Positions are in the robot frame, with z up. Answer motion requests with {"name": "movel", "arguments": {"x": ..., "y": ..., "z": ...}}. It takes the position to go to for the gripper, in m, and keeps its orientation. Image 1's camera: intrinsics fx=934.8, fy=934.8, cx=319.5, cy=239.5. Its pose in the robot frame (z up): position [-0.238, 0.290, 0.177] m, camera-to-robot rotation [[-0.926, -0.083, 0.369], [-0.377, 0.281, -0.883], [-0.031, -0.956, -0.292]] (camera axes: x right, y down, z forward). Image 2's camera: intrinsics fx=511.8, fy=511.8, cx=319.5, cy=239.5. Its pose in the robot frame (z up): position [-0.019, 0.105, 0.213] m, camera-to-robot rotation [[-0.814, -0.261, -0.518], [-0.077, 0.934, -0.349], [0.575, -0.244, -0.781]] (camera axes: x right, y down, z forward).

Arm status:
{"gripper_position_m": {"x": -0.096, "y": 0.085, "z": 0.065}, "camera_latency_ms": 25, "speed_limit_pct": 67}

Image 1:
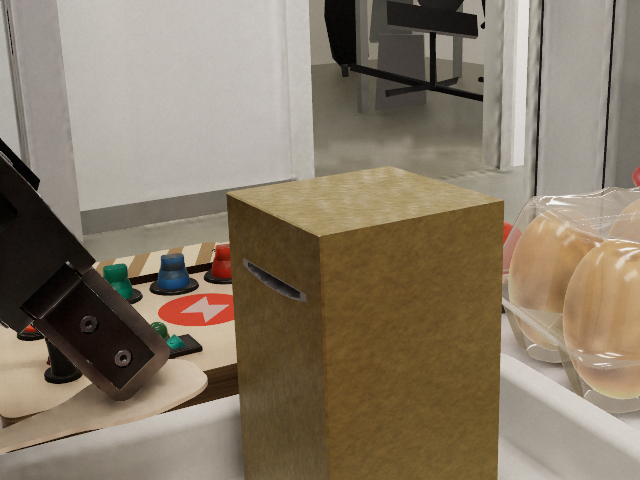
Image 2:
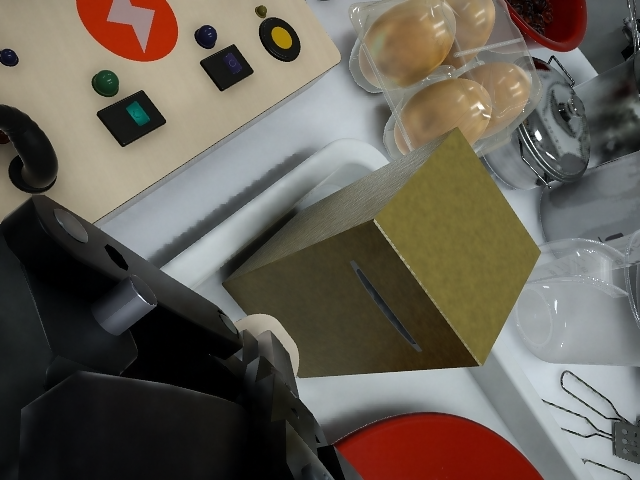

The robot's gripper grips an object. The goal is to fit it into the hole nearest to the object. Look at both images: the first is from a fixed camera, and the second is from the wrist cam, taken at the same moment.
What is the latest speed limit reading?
67%

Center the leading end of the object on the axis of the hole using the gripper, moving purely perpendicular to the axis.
{"name": "movel", "arguments": {"x": -0.105, "y": 0.092, "z": 0.092}}

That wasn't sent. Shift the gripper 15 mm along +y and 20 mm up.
{"name": "movel", "arguments": {"x": -0.096, "y": 0.100, "z": 0.085}}
